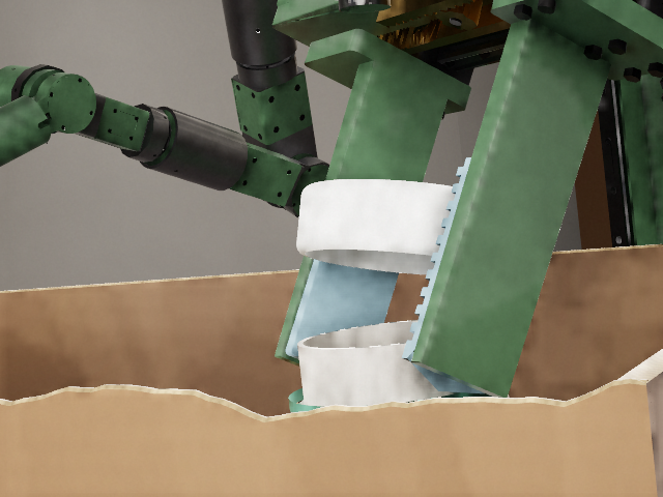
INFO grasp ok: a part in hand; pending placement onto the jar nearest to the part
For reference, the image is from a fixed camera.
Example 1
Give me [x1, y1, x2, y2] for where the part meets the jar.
[190, 70, 570, 450]
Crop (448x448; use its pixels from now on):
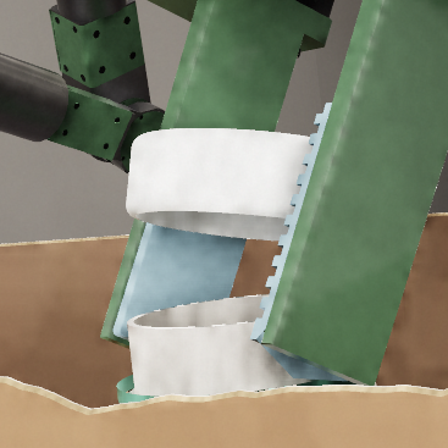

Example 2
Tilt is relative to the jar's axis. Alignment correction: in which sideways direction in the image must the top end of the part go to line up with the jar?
Left

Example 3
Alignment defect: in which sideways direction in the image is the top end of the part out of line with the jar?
Right

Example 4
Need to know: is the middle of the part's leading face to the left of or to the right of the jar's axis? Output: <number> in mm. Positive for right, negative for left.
5

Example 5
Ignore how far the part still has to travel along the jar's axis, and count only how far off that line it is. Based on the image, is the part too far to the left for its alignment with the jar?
No

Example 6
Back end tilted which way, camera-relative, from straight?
Away from the camera.

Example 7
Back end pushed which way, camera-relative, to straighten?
Toward the camera.

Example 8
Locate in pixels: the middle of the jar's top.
[236, 309]

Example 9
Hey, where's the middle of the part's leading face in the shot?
[253, 227]

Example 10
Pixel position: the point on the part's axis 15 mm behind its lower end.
[259, 152]

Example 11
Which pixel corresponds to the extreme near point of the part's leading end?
[257, 214]

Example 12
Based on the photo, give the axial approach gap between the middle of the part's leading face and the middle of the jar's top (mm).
15 mm

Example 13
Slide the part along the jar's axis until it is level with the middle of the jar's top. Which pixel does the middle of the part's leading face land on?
[261, 304]

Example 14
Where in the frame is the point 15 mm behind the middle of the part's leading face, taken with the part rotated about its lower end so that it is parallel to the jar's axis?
[244, 151]

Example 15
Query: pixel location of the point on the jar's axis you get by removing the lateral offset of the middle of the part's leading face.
[227, 232]
